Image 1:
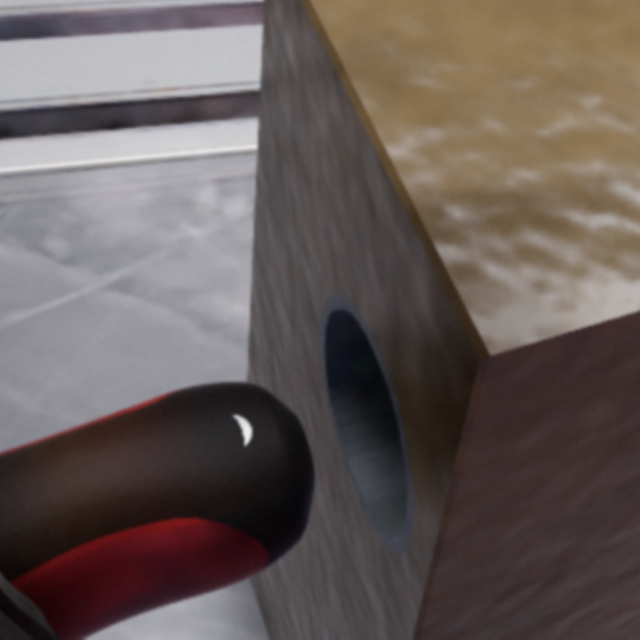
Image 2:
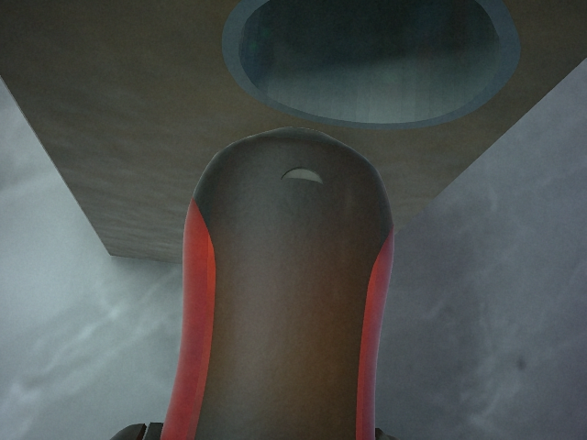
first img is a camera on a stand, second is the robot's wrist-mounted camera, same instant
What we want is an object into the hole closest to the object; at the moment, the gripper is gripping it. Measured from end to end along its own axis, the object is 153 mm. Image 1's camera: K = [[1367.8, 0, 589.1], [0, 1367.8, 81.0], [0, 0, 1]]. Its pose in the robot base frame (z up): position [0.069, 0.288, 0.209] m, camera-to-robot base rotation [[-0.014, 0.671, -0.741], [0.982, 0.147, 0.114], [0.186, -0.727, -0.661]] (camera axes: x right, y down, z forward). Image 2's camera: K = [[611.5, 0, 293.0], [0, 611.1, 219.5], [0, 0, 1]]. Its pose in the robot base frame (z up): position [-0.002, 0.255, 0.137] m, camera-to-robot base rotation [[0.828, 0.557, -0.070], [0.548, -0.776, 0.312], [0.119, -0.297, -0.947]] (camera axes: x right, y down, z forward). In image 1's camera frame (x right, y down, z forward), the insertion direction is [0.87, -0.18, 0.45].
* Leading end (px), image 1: [305, 448]
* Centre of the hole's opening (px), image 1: [363, 421]
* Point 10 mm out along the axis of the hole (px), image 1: [264, 452]
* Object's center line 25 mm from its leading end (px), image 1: [55, 541]
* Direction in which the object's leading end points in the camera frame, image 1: [0.89, -0.26, 0.38]
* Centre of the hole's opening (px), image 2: [367, 63]
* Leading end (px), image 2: [299, 141]
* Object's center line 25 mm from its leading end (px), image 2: [271, 400]
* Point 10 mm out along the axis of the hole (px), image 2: [360, 167]
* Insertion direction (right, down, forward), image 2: [0.10, -0.95, 0.31]
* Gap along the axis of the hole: 4.0 mm
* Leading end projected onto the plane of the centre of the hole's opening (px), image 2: [303, 106]
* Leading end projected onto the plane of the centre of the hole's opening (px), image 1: [342, 436]
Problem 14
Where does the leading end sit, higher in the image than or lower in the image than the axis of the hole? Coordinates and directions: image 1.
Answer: Lower
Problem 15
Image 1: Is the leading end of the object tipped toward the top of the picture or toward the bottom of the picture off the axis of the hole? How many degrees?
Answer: Up, 3.1°
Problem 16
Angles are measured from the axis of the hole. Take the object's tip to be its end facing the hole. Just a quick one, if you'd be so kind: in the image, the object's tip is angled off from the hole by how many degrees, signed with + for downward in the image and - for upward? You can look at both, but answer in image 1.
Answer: -3.1°
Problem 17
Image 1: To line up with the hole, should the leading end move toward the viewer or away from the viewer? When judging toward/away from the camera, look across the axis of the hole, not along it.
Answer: Toward
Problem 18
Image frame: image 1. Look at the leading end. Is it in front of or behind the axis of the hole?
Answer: Behind
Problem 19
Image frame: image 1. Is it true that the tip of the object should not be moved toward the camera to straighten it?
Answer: Yes
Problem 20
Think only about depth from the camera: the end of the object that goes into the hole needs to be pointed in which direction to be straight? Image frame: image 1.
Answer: Away from the camera
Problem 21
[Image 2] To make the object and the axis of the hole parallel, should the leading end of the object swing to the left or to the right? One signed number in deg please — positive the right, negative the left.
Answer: -0.5
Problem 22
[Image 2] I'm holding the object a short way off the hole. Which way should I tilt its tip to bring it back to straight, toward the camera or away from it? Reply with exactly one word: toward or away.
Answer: away
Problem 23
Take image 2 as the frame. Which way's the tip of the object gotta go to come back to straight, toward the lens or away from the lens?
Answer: Away
